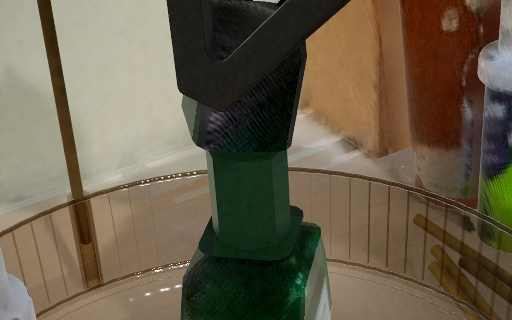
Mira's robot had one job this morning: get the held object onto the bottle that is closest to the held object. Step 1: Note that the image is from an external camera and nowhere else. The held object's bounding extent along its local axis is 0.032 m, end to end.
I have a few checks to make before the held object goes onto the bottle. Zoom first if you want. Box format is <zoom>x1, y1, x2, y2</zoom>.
<zoom>100, 0, 340, 240</zoom>
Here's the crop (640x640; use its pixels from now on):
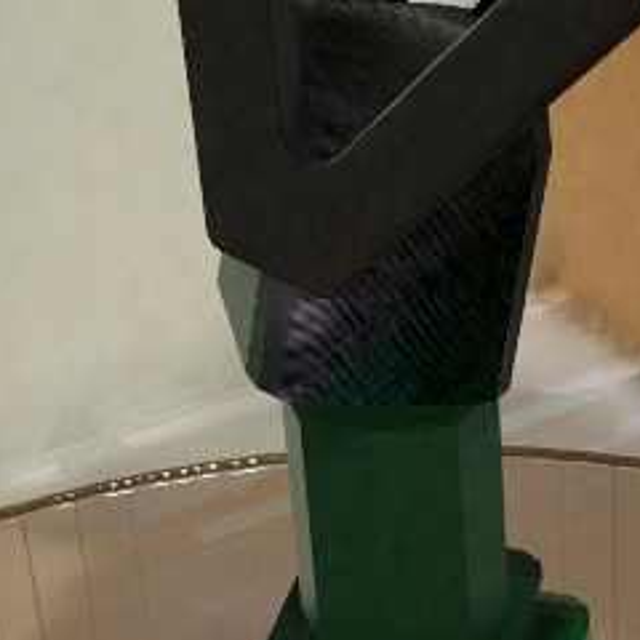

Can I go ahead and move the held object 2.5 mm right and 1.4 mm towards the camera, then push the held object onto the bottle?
No. Tilt the held object's back end 12 degrees left and 4 degrees away from the camera, pivoting on its lower end. Then make that move, and push it straight on.

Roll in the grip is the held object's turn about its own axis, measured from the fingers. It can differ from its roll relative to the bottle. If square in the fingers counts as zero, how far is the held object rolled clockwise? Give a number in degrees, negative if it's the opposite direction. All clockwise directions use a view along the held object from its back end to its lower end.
-31

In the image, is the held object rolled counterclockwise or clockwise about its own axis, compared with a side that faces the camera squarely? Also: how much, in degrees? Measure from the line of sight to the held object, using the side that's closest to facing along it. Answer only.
Counterclockwise, 17 degrees

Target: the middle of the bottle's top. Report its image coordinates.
(388, 384)

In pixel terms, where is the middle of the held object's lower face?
(361, 327)

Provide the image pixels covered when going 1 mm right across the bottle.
9.2

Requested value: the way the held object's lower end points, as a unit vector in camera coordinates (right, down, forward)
[-0.15, 0.83, 0.54]

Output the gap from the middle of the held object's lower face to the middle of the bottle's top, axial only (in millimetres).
6.5 mm

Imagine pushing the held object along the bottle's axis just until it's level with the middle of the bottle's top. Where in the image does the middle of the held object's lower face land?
(365, 380)

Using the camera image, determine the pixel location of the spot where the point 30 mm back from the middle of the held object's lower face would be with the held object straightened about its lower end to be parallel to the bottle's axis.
(340, 69)
